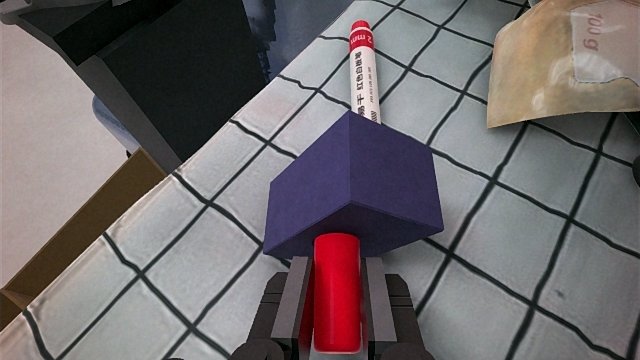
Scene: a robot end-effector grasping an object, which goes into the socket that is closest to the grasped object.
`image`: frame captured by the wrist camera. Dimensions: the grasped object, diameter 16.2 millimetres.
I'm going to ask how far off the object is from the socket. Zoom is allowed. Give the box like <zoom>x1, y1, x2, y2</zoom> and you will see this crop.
<zoom>260, 130, 490, 360</zoom>
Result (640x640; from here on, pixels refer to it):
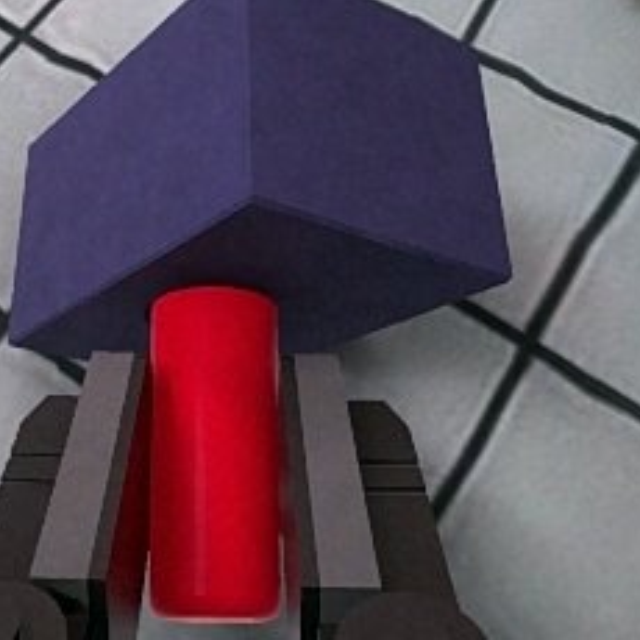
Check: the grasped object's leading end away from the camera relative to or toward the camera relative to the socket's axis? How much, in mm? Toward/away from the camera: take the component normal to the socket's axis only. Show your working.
Leading end at (214,308), socket at (212,316)
Gap along the axis ≈ 1.3 mm
Pushed straight in, it lands at (214,298)
Its miss has a component of 17.9 px toward the camera
Scale that way ≈ 2.54 px/mm
Offset = 17.9 / 2.54 = 7.0 mm
Answer: Toward, 7.0 mm
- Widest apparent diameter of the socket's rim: 140 px
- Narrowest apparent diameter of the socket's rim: 47 px
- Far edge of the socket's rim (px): (212,338)
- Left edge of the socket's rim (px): (143,316)
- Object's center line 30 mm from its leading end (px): (214,556)
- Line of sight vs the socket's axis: 71°
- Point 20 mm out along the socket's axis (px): (212,467)
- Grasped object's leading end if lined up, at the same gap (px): (212,325)
